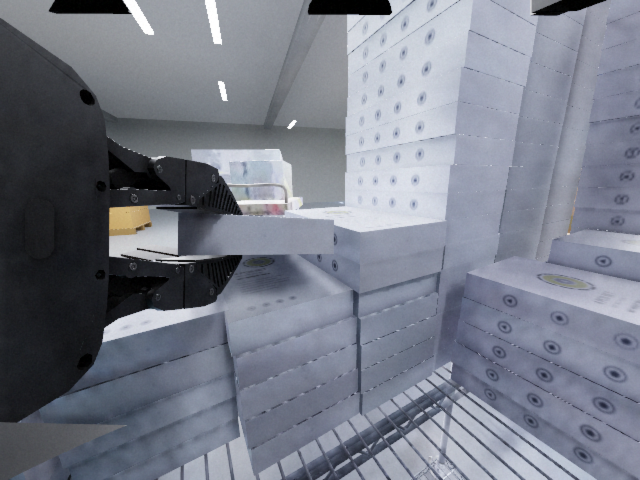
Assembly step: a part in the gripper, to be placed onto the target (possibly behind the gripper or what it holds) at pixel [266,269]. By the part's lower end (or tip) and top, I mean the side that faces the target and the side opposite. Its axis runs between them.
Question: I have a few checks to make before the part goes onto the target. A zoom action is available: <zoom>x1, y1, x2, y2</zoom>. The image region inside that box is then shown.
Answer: <zoom>150, 150, 460, 460</zoom>
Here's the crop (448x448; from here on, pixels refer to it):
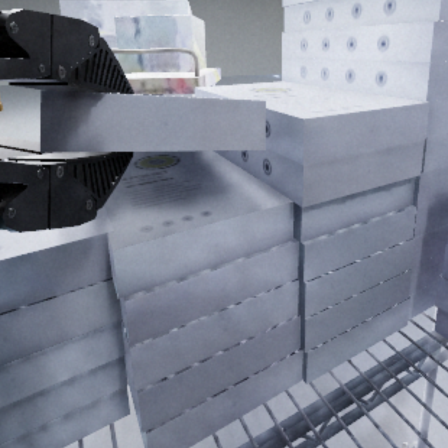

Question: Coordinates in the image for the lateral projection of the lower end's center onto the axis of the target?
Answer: [165, 139]

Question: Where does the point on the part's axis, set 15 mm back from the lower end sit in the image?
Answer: [147, 123]

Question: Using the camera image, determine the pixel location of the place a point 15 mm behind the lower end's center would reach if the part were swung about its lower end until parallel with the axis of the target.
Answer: [146, 124]

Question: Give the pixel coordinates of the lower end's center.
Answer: [147, 143]

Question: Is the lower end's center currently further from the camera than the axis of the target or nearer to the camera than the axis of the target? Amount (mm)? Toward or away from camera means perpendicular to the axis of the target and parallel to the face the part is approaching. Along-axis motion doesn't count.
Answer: Hard to tell from this view: probably between 18 mm nearer and 3 mm nearer. I'd look again from closer, or from another side.

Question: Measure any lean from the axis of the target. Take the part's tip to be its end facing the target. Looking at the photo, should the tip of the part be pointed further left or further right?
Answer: It should be pointed further right.

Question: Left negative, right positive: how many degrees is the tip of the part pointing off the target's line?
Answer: -5°

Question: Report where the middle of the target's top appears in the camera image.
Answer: [167, 172]

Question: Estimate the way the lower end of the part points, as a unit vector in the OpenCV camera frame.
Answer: [-0.01, 1.00, 0.01]

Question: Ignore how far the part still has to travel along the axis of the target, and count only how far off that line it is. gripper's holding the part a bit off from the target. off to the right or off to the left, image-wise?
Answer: to the left

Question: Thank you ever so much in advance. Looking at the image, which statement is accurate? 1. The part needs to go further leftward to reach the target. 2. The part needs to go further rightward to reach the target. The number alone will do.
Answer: 2

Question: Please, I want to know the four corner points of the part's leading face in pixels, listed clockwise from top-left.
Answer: [39, 152], [78, 138], [192, 138], [265, 150]

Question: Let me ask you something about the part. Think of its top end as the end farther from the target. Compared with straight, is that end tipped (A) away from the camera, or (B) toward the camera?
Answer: A

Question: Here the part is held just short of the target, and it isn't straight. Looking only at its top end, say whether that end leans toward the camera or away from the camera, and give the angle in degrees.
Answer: Away from the camera, 12°

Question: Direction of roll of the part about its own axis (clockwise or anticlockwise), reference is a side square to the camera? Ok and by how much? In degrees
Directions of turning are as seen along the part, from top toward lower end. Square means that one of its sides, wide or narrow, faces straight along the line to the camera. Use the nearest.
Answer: anticlockwise, 5°

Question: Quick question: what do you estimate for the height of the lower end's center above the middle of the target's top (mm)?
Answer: 28 mm

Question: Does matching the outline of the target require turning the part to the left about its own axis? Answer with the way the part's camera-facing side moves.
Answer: no
